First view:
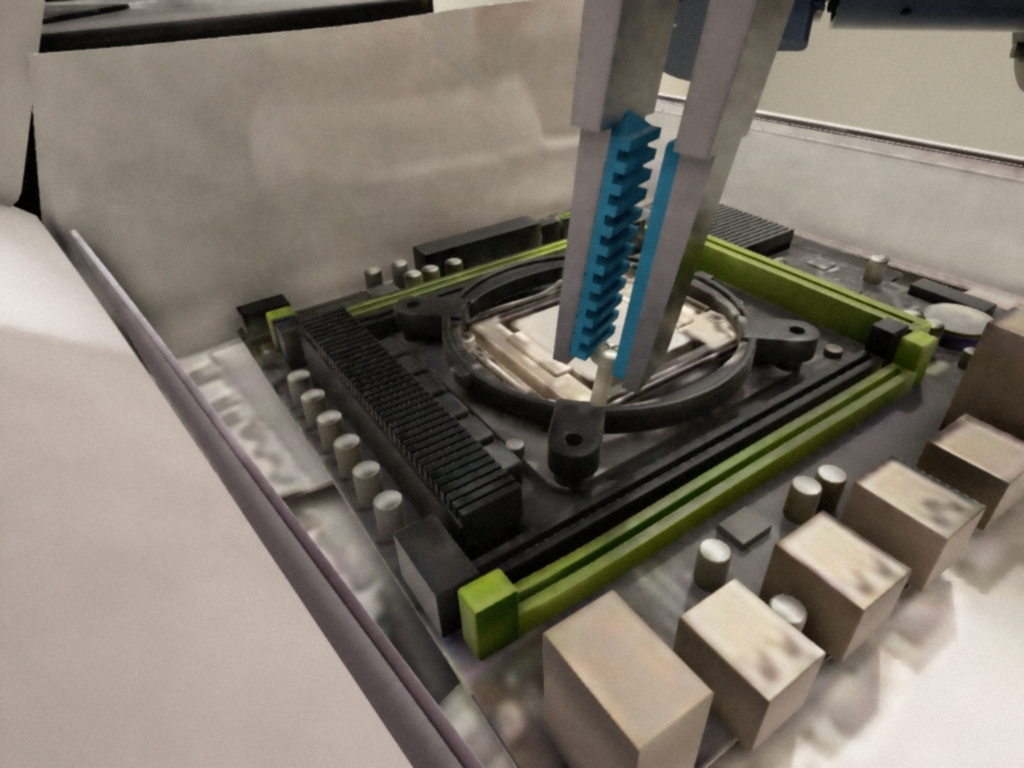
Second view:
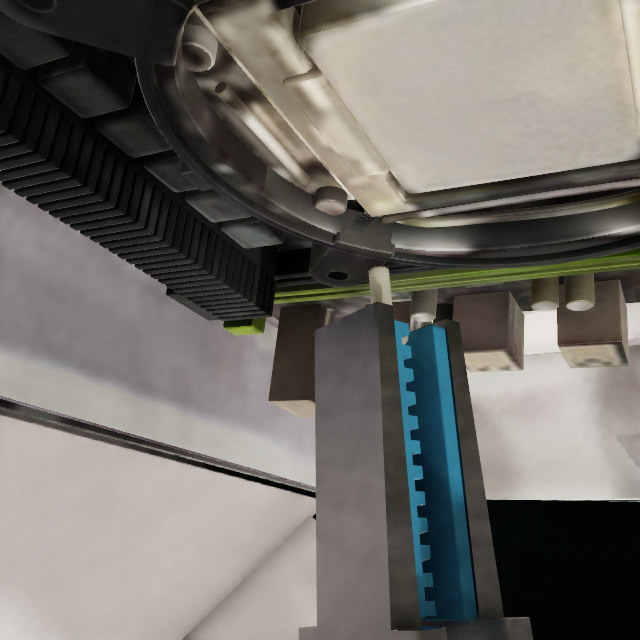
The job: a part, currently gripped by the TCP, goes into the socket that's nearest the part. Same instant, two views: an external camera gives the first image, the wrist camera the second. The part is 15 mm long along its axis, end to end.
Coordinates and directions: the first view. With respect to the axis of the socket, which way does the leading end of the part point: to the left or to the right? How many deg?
left, 8.4°
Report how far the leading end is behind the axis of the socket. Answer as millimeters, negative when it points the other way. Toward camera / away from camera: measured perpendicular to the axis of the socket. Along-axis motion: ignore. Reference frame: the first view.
11
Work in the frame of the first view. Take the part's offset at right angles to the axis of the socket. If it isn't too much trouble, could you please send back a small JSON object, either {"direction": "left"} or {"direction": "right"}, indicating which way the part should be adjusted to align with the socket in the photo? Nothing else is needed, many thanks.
{"direction": "left"}
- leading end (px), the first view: (597, 403)
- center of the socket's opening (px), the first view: (574, 439)
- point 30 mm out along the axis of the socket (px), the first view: (578, 321)
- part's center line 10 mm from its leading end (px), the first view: (606, 367)
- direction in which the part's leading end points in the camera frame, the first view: [-0.12, 0.83, 0.55]
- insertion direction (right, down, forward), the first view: [0.03, 0.82, 0.58]
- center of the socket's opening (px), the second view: (338, 276)
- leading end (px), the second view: (378, 269)
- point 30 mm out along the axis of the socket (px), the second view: (324, 422)
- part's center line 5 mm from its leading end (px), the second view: (380, 293)
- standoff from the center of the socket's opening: 2 mm
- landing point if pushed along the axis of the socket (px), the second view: (379, 260)
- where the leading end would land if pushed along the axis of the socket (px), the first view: (597, 410)
